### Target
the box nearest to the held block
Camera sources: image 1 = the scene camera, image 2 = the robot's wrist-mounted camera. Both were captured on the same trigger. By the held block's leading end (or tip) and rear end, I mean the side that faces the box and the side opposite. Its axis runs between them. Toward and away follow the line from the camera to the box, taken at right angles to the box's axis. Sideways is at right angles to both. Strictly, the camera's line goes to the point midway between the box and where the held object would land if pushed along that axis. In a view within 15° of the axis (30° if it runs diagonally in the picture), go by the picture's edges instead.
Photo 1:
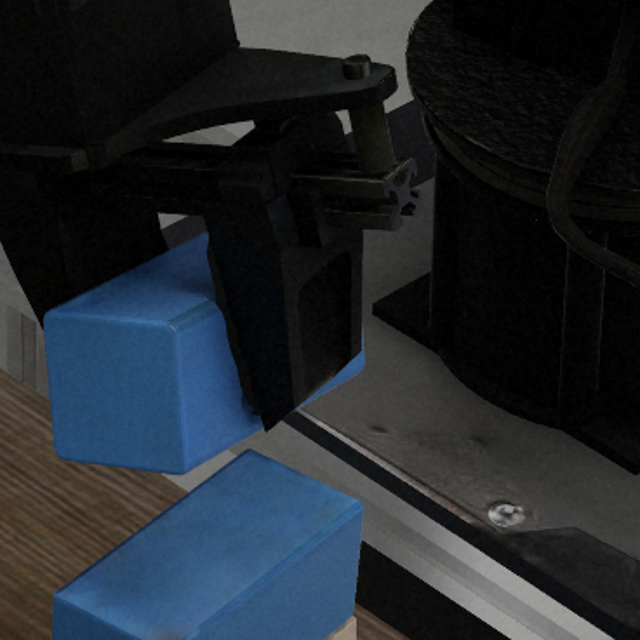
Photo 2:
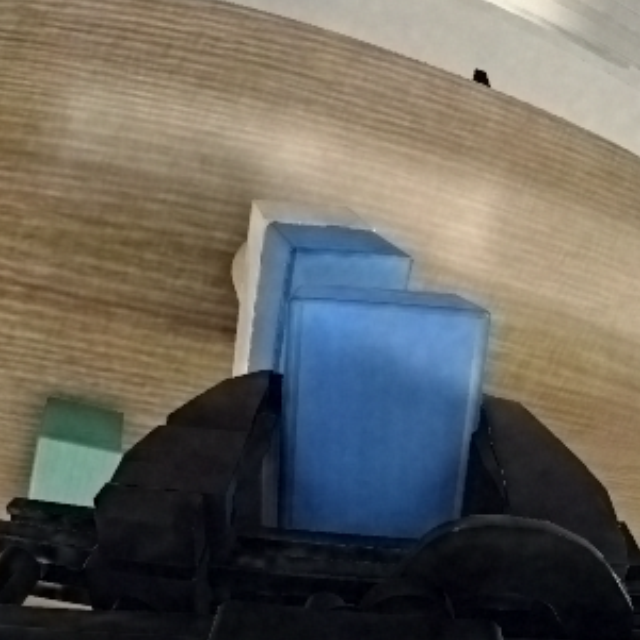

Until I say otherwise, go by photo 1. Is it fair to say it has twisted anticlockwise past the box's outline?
Yes
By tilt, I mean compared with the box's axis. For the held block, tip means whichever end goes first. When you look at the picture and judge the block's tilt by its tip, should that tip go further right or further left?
The tip should go further left.
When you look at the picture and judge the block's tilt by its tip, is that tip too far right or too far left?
The tip is too far right.
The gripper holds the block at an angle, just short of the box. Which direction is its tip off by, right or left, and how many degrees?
Right, 7 degrees
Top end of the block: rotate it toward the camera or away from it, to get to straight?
Toward
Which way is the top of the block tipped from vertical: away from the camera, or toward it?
away
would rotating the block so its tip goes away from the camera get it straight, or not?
yes
